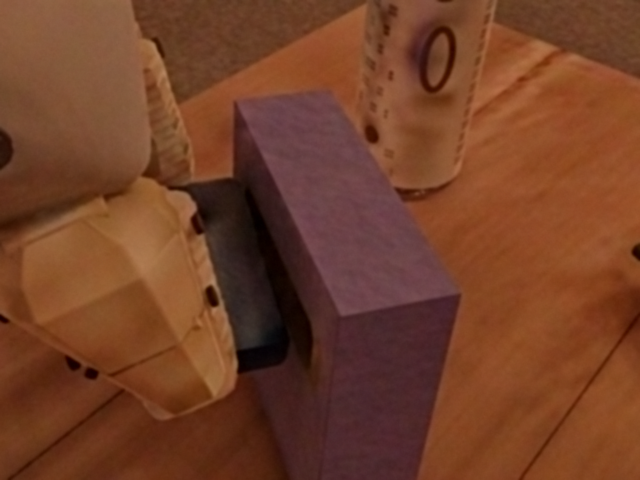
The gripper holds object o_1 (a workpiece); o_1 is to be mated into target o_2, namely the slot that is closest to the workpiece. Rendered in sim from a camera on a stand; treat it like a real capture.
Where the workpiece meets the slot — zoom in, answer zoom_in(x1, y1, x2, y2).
zoom_in(70, 90, 460, 480)
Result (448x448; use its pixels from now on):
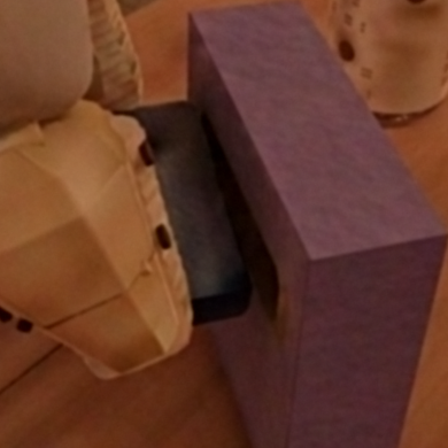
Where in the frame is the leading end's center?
x=222, y=200
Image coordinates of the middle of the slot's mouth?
x=235, y=209
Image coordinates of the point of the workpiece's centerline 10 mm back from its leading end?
x=192, y=205
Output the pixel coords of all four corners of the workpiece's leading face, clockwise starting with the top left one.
x=195, y=98, x=256, y=287, x=252, y=313, x=194, y=127
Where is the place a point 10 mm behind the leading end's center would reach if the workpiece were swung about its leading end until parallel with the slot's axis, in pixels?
x=192, y=205
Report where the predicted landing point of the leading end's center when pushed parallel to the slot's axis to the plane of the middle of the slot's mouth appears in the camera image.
x=232, y=198
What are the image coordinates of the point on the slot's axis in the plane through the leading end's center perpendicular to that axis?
x=225, y=211
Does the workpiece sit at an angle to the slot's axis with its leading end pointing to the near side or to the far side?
Near side
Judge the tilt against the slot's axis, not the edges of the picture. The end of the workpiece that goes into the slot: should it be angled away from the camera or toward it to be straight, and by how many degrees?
Away from the camera, 2°
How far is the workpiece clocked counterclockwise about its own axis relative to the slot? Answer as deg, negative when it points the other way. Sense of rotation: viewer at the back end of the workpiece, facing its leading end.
-11
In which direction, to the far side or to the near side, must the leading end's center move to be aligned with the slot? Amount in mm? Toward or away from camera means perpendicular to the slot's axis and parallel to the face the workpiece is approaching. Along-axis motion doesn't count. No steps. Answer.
2.1 mm to the near side
